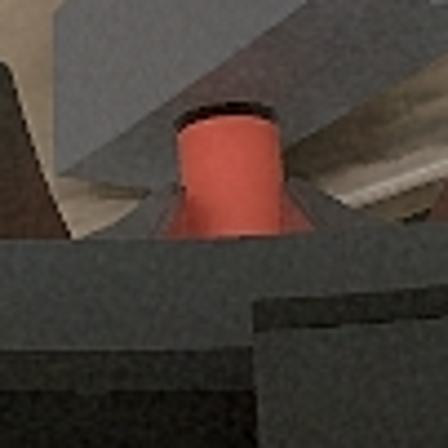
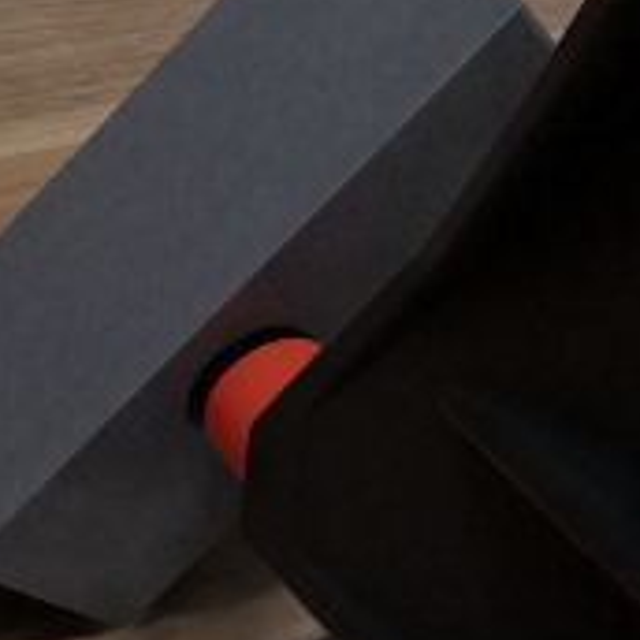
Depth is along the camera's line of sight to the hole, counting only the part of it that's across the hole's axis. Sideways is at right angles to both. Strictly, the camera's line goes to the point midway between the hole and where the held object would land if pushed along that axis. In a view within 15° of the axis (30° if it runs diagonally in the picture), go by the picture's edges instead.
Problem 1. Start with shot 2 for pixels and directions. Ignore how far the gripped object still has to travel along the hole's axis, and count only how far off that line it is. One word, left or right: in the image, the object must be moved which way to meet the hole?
left
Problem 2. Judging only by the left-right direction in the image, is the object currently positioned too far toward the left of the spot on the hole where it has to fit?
No
